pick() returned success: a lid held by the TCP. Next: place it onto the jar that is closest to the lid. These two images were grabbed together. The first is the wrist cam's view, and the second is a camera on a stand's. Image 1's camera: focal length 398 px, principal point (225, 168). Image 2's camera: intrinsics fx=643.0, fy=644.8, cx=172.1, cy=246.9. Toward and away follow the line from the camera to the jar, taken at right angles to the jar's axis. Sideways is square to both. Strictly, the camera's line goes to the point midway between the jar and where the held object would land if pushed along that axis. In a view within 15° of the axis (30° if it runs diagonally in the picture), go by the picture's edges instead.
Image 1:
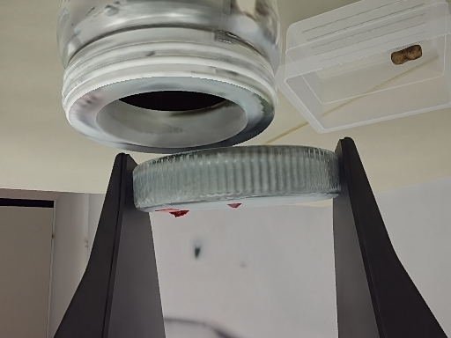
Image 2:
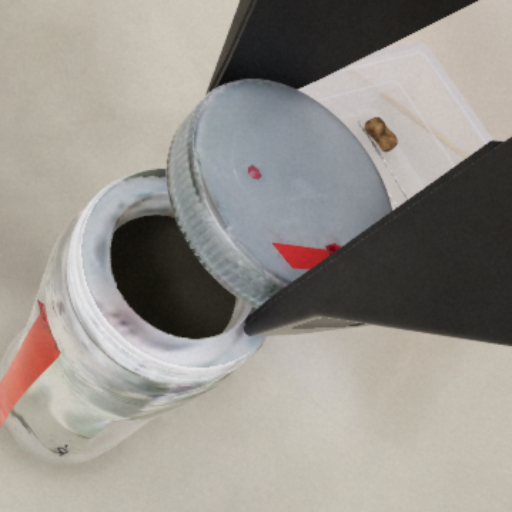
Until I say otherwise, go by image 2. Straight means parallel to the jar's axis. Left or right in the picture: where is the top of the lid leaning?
Right

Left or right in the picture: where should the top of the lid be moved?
Left

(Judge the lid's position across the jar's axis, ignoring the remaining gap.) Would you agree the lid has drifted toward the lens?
No

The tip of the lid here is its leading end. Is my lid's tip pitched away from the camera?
No.

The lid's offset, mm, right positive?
4 mm
